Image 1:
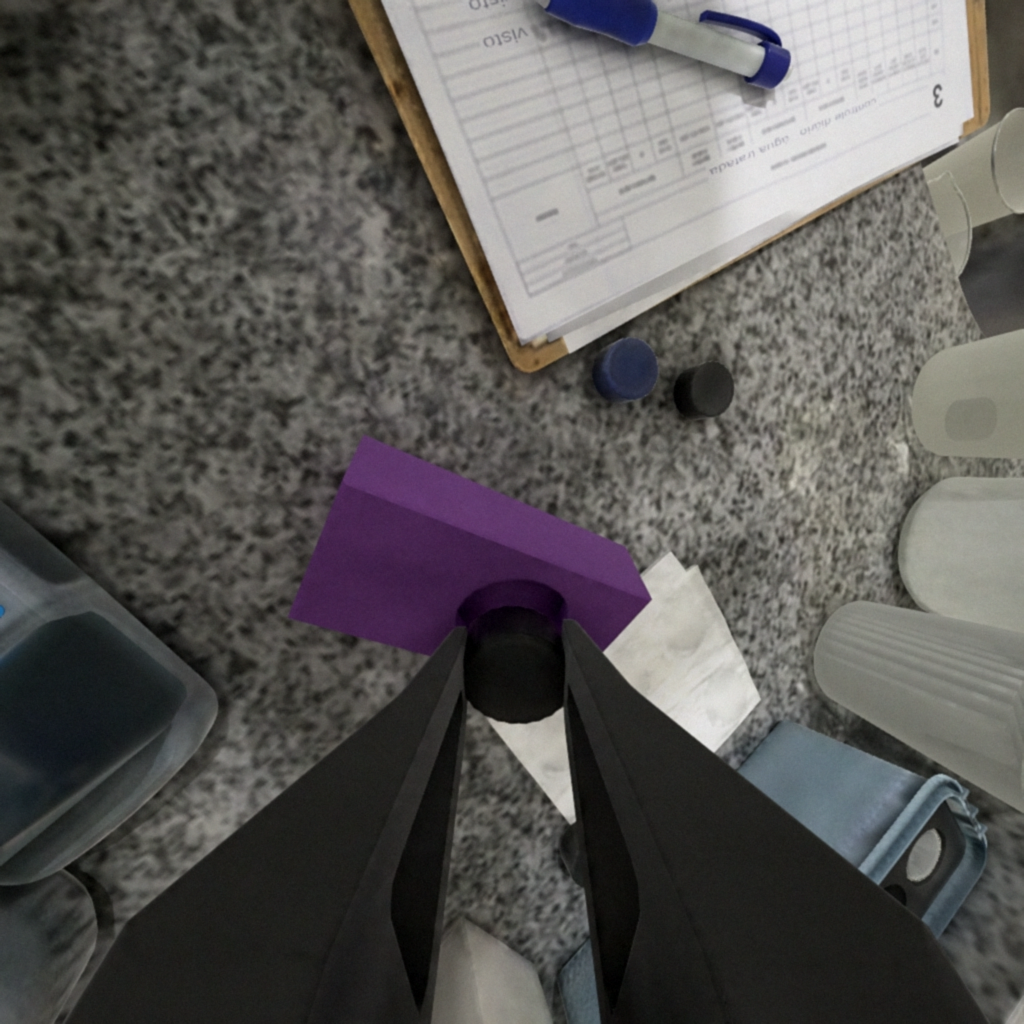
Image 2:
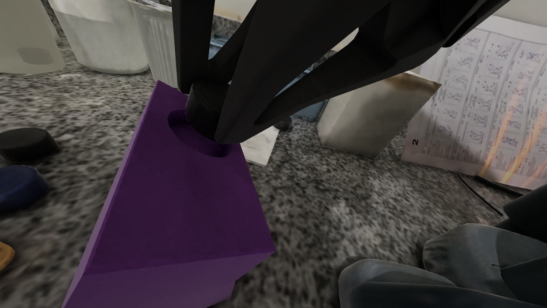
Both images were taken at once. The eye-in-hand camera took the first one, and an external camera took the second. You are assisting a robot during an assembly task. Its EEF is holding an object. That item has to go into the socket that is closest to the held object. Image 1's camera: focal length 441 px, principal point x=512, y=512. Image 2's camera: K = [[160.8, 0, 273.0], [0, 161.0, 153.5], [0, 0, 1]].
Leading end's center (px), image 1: x=514, y=647
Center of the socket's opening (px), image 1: x=513, y=621
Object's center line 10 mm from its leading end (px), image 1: x=514, y=674
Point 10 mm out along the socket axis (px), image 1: x=516, y=650
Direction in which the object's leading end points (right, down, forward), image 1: [0.00, -0.34, 0.94]
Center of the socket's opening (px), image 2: x=204, y=132
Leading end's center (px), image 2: x=215, y=121
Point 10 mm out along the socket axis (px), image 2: x=215, y=116
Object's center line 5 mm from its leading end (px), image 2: x=220, y=113
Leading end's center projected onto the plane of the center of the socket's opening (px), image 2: x=207, y=133
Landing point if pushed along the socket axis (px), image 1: x=511, y=625
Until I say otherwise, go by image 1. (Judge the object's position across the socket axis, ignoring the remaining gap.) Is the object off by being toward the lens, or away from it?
Away from the lens, 2 mm.
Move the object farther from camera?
No
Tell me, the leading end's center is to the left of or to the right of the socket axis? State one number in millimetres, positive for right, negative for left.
-1
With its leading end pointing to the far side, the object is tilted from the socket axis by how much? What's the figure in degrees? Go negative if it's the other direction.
14
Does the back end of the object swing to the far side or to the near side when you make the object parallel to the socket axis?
Far side
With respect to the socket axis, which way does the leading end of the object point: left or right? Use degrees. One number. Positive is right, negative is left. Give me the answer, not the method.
4
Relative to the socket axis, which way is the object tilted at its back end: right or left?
Left
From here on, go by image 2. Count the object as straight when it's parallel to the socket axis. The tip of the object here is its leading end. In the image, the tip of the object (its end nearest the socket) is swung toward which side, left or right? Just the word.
right
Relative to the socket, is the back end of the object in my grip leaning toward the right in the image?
No
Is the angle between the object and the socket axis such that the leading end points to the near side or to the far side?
Far side
